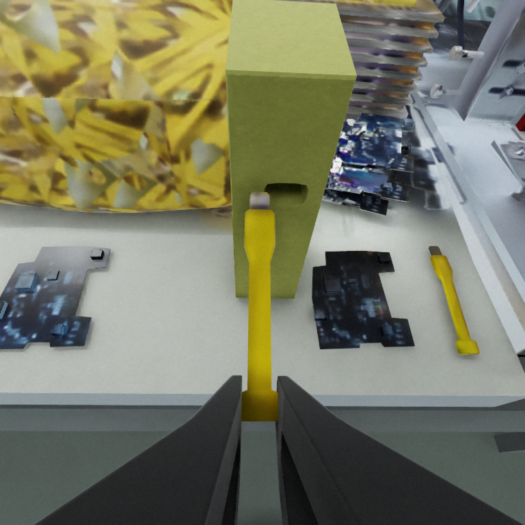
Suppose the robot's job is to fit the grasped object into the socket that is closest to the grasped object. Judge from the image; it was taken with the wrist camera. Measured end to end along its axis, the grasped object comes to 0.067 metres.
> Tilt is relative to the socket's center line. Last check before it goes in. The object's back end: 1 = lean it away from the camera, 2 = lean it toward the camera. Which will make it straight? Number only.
2
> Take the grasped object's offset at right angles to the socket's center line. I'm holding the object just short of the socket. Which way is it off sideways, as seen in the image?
Left.
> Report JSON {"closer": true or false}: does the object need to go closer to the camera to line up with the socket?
{"closer": false}
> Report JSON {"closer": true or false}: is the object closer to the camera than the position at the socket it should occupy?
{"closer": true}
